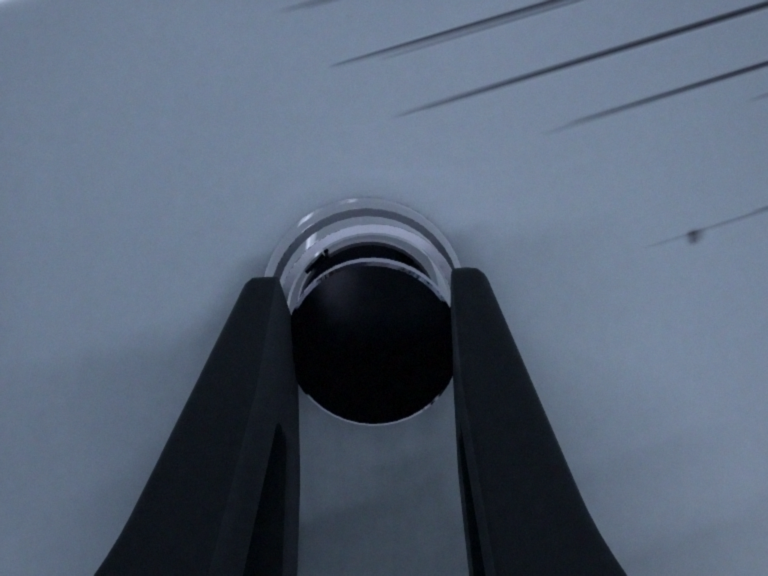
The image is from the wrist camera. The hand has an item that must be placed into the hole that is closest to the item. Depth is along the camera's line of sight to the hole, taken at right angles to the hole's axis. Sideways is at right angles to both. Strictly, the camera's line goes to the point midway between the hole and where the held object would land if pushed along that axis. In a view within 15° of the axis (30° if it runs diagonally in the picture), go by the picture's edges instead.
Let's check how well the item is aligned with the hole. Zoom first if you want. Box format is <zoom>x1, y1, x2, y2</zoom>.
<zoom>140, 80, 540, 480</zoom>
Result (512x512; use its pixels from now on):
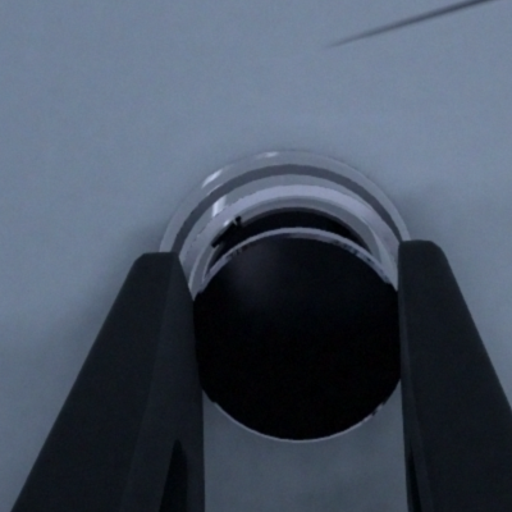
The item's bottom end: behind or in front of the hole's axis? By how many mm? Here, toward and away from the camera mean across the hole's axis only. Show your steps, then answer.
Leading end at (299, 330), hole at (295, 300)
Gap along the axis ≈ 15.4 mm
Pushed straight in, it lands at (279, 281)
Its miss has a component of 23.6 px toward the viewer
Scale that way ≈ 8.83 px/mm
Offset = 23.6 / 8.83 = 2.7 mm
=> 2.7 mm in front
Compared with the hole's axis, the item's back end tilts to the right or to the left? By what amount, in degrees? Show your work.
Leading end at (299, 330)
10 mm back along its center line: (293, 368)
If it were straight, that would be at (314, 370)
The difference has a component of 18.9 px to the left
At about 11.97 px/mm, that's 18.9 / 11.97 = 1.6 mm
Its back end leans asin(1.6 / 10) = 9° that way, so its leading end points to the right
=> 9° left
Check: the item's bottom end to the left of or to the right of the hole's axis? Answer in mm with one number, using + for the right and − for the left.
-0.7
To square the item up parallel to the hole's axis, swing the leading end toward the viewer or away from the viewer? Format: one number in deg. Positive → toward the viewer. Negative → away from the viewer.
+5
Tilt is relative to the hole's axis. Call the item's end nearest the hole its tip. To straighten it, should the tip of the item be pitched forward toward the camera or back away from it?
The tip should be pitched forward toward the camera.
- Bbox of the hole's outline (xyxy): [190, 199, 396, 396]
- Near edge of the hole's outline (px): (257, 206)
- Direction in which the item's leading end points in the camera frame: [0.03, -0.26, 0.97]
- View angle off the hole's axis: 20°
